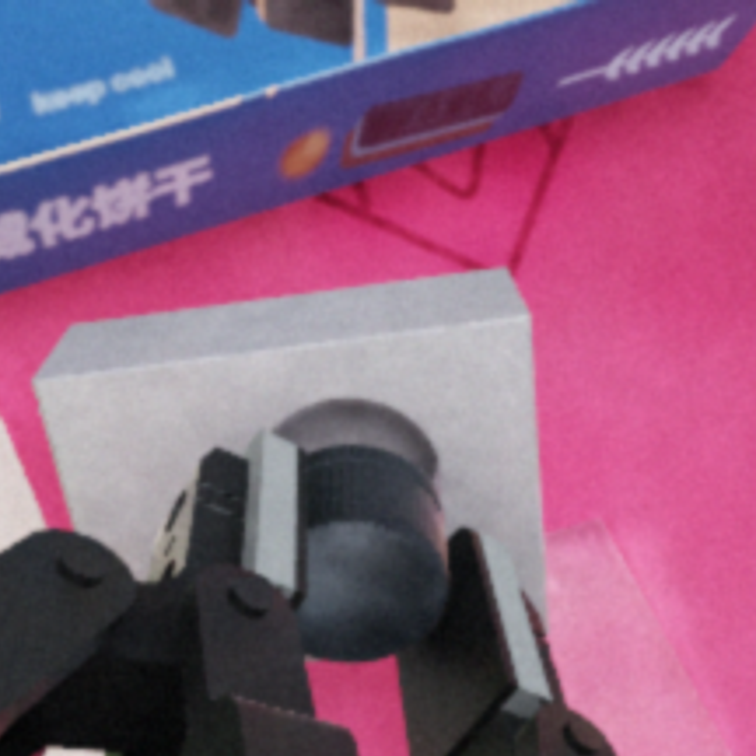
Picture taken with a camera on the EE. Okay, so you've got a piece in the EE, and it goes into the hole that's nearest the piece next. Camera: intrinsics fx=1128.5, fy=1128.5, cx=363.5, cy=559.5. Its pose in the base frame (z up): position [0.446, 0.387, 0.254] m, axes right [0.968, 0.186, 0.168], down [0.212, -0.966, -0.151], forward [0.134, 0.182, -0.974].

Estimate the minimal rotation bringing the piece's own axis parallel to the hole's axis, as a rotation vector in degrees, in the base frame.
[-10, -2, -2]

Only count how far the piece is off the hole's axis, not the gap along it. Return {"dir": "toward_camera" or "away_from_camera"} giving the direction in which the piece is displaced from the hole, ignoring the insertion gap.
{"dir": "toward_camera"}

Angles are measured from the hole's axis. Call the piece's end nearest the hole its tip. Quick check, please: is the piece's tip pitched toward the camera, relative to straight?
Yes

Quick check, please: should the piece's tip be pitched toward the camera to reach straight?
No

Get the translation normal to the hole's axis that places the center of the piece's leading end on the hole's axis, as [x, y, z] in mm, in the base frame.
[0.4, -3.1, -2.4]

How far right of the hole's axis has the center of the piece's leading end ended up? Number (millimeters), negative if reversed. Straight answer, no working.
+1

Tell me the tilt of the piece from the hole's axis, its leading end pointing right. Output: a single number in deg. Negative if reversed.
0

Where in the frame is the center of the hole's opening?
(347, 487)

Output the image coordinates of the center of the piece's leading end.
(351, 520)

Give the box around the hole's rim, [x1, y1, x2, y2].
[251, 397, 441, 570]

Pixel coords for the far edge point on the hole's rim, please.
(348, 571)

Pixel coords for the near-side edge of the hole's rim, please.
(346, 397)

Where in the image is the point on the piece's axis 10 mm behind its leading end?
(351, 561)

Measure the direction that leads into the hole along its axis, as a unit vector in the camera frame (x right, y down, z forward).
[-0.02, -0.48, 0.88]

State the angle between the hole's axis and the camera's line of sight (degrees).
25

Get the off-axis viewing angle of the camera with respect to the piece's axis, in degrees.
37

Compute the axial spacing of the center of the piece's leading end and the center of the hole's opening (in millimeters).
20

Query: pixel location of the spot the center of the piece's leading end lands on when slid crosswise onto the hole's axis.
(347, 543)

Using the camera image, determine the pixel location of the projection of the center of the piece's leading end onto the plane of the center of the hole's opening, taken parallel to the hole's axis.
(350, 466)
